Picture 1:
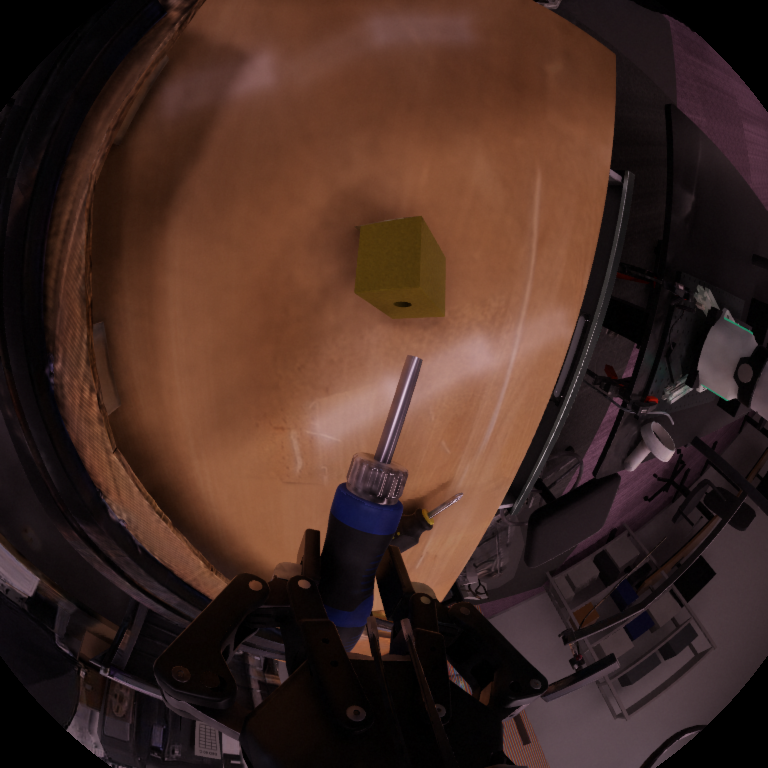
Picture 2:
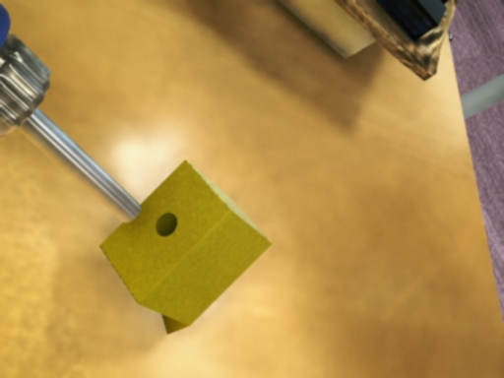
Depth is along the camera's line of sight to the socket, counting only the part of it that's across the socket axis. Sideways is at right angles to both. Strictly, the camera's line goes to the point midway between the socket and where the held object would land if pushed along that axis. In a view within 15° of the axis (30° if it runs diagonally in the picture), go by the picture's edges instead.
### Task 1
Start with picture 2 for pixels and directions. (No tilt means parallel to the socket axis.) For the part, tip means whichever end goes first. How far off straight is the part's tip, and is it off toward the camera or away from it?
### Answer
11°, toward the camera
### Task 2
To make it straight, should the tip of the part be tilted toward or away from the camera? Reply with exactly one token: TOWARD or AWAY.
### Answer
AWAY
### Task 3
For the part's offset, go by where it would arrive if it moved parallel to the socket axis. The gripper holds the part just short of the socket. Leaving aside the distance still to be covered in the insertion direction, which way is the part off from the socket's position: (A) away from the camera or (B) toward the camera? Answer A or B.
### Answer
B
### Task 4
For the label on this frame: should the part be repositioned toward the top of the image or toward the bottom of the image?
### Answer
Top
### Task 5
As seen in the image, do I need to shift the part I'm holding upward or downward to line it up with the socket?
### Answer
upward
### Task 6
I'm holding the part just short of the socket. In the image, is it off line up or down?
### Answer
down
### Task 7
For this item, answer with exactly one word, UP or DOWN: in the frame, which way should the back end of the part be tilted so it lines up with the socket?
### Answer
DOWN
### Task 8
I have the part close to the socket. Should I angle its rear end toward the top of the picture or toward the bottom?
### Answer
Bottom
